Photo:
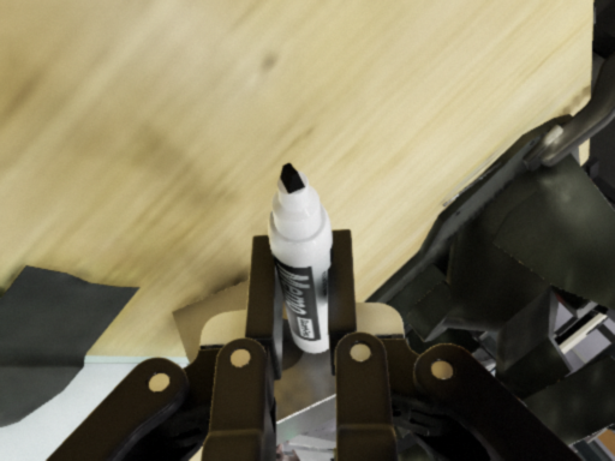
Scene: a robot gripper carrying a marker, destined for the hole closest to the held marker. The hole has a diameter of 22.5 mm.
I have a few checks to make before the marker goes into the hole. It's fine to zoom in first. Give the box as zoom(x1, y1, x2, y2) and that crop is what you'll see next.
zoom(220, 220, 410, 410)
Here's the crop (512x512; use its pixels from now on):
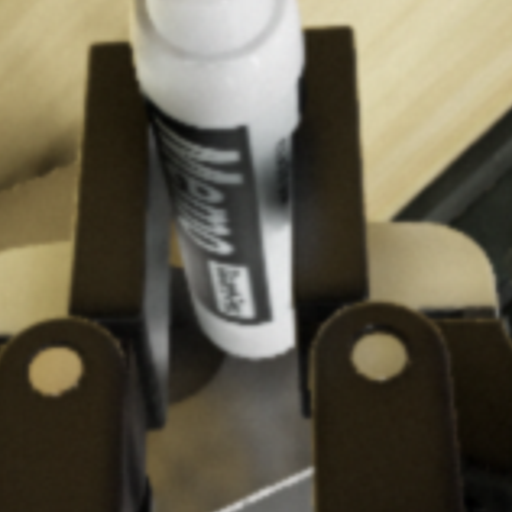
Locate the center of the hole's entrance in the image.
[155, 333]
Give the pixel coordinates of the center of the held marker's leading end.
[256, 298]
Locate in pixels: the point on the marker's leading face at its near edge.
[268, 358]
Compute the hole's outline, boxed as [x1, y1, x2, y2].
[80, 264, 229, 406]
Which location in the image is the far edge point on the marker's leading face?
[244, 240]
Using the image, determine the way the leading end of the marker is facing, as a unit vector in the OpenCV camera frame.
[0.06, 0.46, 0.88]
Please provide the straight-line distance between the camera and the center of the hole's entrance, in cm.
22.5 cm
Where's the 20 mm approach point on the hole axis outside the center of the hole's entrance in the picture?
[141, 284]
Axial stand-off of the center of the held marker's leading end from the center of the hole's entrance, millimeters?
8 mm
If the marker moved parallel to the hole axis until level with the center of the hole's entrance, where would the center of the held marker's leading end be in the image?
[258, 317]
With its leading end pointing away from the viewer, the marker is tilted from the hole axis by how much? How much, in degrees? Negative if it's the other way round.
4
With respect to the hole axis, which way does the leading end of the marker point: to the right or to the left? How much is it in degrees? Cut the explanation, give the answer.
1 degree right
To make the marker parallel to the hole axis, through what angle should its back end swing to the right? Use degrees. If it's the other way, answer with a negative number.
1
